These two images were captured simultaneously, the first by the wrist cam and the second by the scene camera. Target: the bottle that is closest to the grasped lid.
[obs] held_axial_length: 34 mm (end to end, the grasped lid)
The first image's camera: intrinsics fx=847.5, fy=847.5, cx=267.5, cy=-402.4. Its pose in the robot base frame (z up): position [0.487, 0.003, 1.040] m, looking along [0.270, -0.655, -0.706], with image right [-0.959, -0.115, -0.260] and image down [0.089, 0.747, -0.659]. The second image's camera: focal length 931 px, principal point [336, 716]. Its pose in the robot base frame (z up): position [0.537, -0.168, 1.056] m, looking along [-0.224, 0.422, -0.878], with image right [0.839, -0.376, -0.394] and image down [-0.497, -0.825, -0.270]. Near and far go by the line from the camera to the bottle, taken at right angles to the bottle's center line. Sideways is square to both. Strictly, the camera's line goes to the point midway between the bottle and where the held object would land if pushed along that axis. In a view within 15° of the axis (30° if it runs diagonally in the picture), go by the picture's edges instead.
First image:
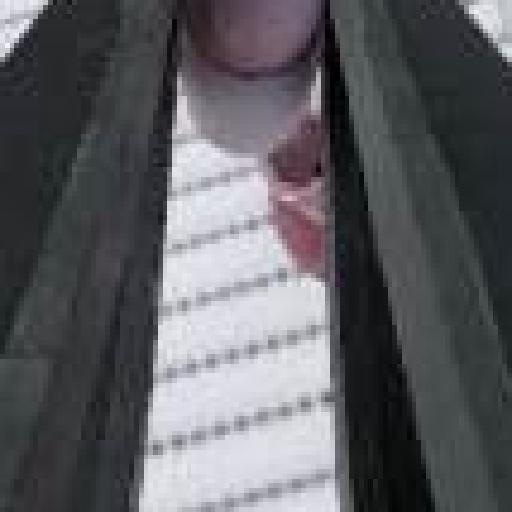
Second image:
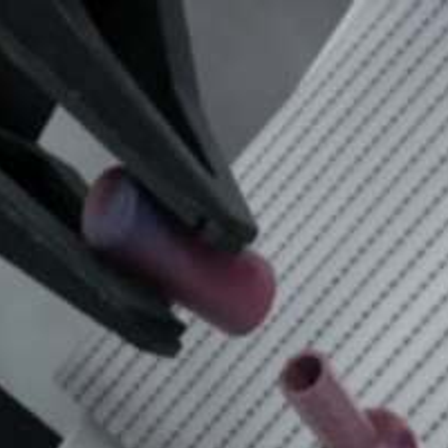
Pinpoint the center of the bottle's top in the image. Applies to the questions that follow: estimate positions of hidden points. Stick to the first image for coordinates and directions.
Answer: [297, 149]
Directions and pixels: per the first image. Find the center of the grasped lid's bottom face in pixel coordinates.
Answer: [247, 79]
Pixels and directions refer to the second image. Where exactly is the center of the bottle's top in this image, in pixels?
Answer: [303, 373]
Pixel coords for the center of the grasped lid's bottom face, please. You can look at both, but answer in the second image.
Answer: [247, 298]
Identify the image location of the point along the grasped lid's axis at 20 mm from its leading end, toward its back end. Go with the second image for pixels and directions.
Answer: [168, 247]
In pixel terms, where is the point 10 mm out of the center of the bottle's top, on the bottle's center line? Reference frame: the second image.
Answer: [282, 345]
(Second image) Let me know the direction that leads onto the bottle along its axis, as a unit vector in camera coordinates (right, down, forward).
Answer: [0.39, 0.27, 0.88]
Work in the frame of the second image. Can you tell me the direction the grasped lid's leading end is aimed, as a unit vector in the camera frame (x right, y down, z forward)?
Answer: [0.62, 0.09, 0.78]
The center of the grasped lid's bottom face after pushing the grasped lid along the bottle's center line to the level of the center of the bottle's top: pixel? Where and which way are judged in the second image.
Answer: [307, 381]
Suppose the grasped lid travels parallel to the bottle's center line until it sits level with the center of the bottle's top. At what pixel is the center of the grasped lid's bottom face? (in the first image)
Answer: [299, 128]
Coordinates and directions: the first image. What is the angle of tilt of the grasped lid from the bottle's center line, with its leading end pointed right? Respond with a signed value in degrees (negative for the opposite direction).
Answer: -17
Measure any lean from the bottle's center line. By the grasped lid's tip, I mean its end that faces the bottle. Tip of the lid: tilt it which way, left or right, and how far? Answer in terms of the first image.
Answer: 17° to the right
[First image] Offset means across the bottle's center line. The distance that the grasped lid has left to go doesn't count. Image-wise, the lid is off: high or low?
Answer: High
